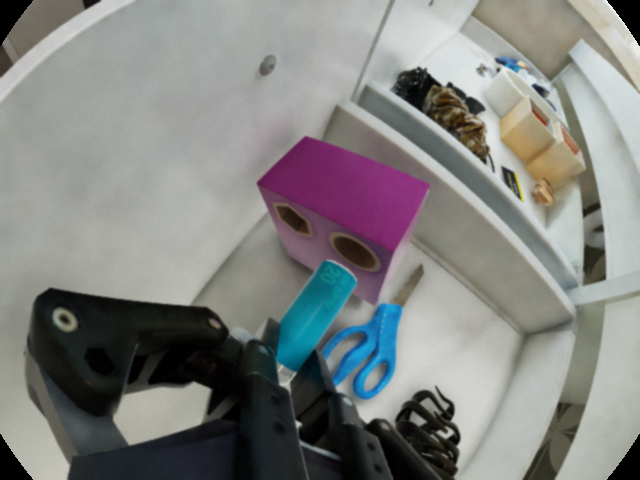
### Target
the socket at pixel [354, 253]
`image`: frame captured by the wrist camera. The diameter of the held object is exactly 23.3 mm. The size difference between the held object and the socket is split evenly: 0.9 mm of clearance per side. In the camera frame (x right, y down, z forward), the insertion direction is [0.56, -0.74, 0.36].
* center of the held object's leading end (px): [341, 270]
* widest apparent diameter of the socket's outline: 49 px
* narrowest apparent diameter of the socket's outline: 19 px
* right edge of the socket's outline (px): [374, 266]
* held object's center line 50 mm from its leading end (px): [288, 345]
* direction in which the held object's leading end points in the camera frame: [0.56, -0.75, 0.35]
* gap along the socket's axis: 7 mm
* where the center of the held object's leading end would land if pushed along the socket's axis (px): [347, 261]
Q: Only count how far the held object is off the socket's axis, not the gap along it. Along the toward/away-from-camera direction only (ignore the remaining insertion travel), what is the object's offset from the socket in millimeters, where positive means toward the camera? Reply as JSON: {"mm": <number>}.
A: {"mm": -16}
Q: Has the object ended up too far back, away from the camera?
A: Yes
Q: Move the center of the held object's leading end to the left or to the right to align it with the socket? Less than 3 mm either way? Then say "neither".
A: neither
